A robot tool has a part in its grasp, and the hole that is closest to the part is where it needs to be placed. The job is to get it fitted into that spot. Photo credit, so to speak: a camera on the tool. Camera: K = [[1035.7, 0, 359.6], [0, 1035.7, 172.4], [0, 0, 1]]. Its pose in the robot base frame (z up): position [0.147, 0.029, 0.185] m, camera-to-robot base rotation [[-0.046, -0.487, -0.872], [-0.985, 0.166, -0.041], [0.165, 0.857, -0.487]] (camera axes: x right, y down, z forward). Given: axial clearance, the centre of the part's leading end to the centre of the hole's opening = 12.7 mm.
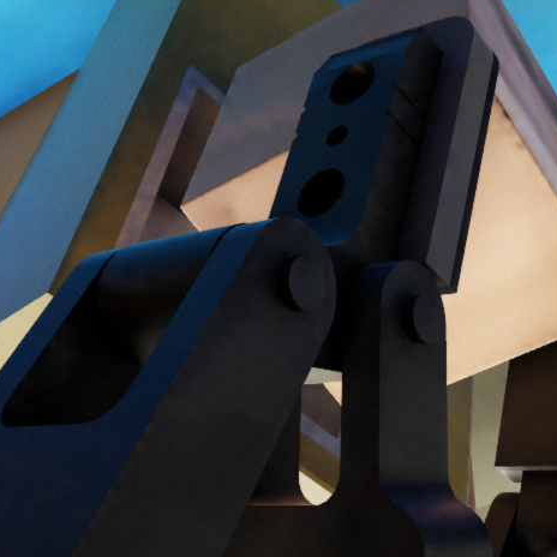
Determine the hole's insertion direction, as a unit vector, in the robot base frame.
[-0.62, 0.78, 0.00]
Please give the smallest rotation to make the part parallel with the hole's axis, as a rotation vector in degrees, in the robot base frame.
[-3, -2, 11]
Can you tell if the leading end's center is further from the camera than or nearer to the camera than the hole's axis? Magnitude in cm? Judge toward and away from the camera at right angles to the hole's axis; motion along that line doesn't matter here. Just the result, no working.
0.71 cm nearer
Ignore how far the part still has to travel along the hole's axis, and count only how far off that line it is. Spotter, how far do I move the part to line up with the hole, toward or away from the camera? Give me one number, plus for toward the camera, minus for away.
-7.1 mm
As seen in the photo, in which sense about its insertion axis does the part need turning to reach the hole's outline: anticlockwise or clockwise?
anticlockwise
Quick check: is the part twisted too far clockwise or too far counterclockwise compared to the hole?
clockwise
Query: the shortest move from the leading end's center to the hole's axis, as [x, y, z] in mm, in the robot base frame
[-5.1, -4.0, -3.1]
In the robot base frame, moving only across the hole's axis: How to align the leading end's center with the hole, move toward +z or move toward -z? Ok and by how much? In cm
0.31 cm -z
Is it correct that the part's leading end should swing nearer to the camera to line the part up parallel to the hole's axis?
No
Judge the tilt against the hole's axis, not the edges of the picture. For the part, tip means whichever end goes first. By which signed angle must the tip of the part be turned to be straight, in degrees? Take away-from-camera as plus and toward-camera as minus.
+12°
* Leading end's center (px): (292, 235)
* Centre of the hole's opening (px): (265, 255)
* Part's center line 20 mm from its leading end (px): (389, 187)
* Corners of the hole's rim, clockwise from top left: (198, 85), (369, 238), (338, 439), (123, 279)
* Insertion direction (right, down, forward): [-0.75, 0.43, 0.51]
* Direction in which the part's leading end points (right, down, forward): [-0.84, 0.42, 0.33]
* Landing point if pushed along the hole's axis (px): (242, 263)
